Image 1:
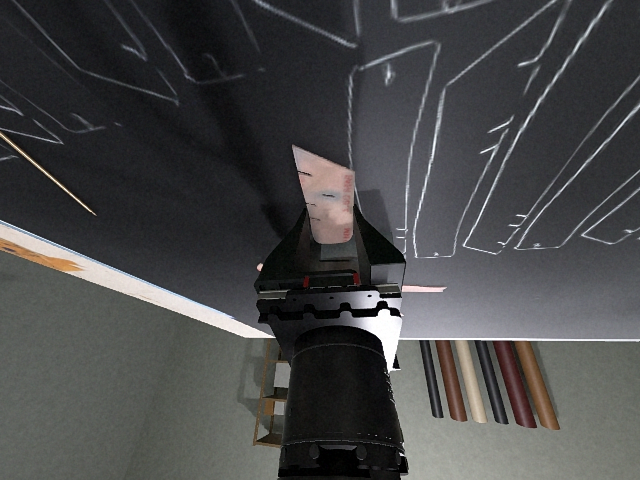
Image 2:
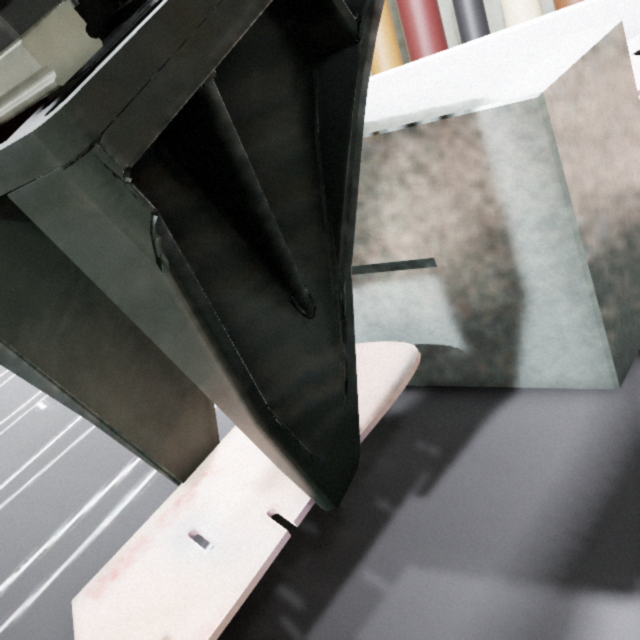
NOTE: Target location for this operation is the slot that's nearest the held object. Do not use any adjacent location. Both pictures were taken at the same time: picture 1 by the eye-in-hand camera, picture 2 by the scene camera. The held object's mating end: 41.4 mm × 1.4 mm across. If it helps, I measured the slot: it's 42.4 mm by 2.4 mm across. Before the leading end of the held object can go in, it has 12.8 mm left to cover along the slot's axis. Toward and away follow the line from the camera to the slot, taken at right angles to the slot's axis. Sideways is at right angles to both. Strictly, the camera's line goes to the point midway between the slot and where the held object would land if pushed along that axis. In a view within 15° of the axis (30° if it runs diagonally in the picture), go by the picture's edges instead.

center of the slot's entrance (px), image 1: (338, 260)
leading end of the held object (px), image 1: (334, 242)
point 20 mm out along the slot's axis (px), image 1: (336, 250)
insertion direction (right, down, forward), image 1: [0.18, 0.57, 0.81]
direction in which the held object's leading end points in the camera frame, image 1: [0.18, 0.63, 0.76]
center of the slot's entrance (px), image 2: (362, 269)
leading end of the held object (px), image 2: (365, 345)
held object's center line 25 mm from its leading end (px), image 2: (313, 412)
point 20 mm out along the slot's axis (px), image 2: (319, 309)
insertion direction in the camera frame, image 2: [0.54, -0.51, 0.67]
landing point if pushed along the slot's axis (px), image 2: (390, 318)
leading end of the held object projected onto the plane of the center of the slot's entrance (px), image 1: (336, 249)
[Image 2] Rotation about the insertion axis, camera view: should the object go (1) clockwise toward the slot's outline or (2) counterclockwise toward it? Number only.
1
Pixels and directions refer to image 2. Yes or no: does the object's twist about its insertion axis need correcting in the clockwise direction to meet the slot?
Yes
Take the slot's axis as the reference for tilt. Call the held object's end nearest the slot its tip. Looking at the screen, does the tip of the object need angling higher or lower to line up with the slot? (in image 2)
Lower
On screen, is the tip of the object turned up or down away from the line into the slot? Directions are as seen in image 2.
up
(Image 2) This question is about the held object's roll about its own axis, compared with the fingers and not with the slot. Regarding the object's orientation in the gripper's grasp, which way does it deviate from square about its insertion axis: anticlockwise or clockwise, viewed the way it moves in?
Clockwise
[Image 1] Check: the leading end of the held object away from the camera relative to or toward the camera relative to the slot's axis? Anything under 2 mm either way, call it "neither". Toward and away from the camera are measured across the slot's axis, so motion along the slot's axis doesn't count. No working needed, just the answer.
away
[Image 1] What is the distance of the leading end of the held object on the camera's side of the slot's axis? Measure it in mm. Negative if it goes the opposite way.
-14.5
